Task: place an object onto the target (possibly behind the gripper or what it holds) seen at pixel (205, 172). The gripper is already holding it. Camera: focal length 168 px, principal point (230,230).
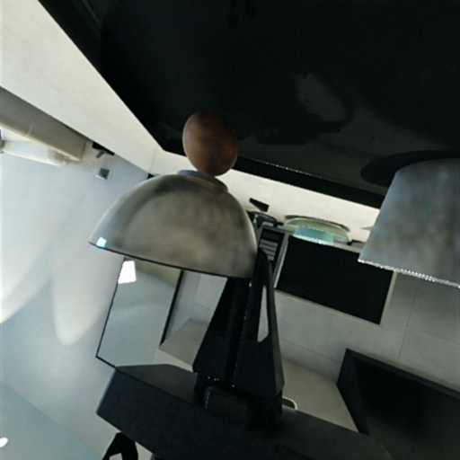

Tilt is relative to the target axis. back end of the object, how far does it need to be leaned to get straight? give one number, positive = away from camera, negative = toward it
+8°
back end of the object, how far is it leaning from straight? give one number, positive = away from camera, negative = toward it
-8°
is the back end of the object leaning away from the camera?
no
